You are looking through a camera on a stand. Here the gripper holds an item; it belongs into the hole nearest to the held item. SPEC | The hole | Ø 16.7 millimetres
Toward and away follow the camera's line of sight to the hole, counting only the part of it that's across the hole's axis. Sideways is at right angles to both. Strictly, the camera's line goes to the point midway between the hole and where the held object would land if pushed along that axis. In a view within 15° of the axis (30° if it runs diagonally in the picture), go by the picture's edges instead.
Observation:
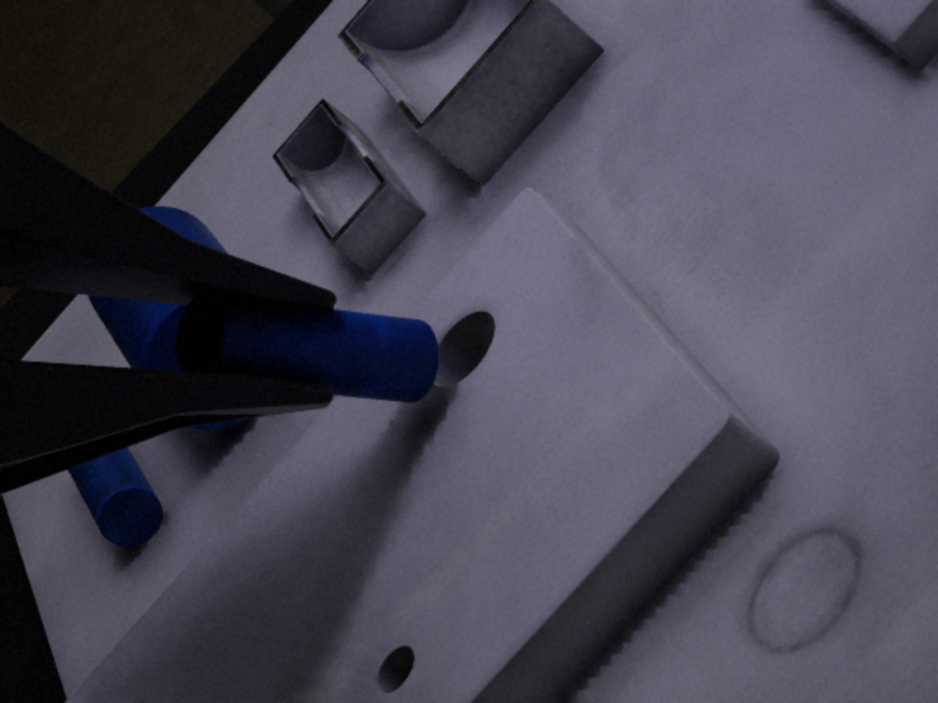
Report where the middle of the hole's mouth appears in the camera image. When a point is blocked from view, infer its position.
[461, 348]
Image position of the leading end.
[415, 361]
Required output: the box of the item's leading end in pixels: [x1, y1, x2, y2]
[390, 319, 440, 402]
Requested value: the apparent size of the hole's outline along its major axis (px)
87 px
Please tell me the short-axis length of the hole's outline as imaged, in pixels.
43 px
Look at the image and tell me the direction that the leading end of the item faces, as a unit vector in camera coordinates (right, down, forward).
[0.79, 0.09, 0.61]
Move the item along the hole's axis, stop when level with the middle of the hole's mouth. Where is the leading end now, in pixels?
[441, 381]
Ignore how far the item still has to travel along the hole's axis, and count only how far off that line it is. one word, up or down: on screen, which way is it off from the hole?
down
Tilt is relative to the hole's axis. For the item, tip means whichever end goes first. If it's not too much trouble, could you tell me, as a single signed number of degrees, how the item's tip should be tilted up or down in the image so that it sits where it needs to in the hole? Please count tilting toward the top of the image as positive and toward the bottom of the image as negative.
-24°
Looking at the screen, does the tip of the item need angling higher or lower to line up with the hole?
Lower
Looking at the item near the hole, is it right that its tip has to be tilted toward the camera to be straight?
Yes
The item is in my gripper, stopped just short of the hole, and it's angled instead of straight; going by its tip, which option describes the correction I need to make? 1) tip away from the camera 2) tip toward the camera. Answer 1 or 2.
2
